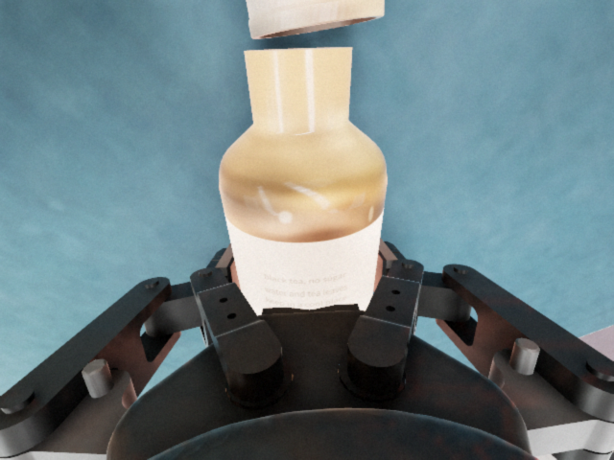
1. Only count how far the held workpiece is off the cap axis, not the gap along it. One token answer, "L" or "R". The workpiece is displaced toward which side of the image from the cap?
L
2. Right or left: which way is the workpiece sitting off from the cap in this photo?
left
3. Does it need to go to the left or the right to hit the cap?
right
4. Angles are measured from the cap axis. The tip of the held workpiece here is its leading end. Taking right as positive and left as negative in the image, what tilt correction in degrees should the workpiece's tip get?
-6°
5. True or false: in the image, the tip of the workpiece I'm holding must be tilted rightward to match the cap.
False
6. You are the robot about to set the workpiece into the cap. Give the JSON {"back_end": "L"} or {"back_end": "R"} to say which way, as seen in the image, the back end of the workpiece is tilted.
{"back_end": "L"}
